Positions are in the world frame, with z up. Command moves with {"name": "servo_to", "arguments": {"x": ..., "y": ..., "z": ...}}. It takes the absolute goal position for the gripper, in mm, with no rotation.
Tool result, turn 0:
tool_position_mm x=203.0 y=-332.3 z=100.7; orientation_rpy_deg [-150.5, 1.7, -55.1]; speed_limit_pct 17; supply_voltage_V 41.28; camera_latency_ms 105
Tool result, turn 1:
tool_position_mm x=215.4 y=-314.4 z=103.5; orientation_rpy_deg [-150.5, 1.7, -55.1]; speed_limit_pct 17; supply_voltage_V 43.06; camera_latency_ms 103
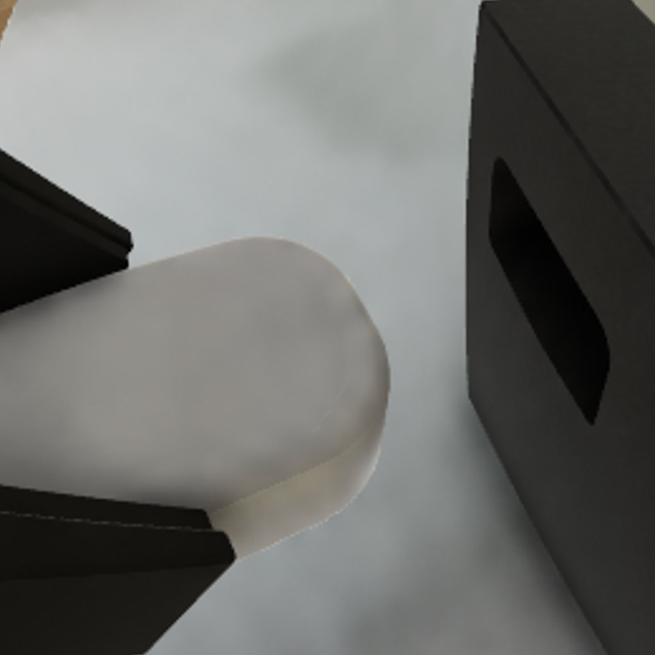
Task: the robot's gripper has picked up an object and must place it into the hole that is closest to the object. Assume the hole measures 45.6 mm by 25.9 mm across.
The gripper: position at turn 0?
x=203.0 y=-332.3 z=100.7
